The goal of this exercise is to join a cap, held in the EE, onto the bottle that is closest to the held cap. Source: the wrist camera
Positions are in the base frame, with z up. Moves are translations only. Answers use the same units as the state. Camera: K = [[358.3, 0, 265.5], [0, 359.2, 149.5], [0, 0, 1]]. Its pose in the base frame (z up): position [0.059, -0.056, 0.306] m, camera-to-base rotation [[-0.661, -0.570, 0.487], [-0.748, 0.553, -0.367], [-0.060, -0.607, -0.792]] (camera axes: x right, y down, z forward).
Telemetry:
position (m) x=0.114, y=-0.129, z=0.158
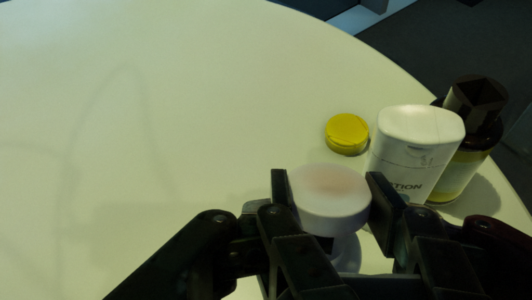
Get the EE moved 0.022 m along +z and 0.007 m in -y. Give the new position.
x=0.114, y=-0.136, z=0.180

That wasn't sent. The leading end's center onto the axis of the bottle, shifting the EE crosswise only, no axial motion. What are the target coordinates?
x=0.117, y=-0.127, z=0.158
